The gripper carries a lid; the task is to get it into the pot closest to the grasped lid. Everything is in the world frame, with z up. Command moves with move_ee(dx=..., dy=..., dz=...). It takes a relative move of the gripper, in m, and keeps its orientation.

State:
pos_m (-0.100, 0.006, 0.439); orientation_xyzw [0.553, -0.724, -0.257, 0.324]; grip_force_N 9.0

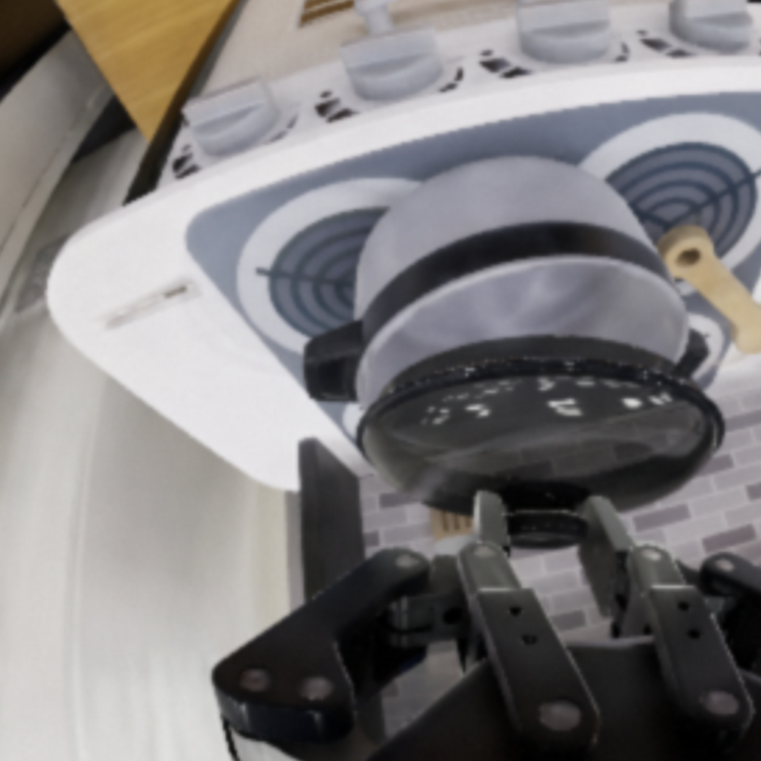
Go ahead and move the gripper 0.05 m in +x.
move_ee(dx=0.050, dy=0.000, dz=0.000)

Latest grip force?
9.0 N
